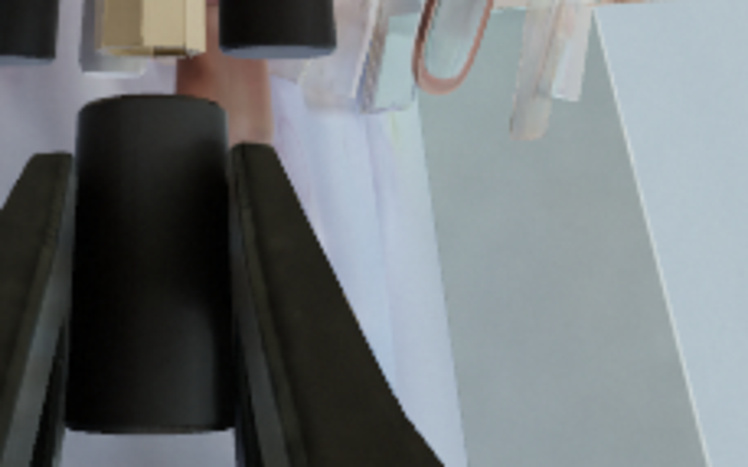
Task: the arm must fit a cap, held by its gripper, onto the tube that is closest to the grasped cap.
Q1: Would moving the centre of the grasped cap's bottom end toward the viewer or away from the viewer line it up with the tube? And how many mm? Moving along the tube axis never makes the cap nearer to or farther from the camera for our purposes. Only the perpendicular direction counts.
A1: Hard to tell from this view: probably between 9.0 mm toward and 6.0 mm away. I'd look again from closer, or from another side.
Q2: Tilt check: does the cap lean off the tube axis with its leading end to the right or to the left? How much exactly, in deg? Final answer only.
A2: left, 1°
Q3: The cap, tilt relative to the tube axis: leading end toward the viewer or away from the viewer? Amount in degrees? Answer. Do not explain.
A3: away, 8°
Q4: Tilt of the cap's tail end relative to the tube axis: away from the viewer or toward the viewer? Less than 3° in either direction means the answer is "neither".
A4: toward
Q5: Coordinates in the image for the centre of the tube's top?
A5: (149, 52)
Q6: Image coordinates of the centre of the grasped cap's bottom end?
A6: (152, 109)
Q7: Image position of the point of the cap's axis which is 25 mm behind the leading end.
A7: (151, 374)
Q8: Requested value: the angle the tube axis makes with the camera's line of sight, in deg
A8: 84°
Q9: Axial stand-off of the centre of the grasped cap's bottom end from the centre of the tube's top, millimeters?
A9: 6.4 mm
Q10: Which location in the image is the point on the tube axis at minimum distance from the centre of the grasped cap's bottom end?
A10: (148, 109)
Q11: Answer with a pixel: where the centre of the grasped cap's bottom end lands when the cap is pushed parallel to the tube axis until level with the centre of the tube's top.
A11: (153, 52)
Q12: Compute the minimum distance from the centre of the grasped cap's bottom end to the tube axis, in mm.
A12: 0.5 mm
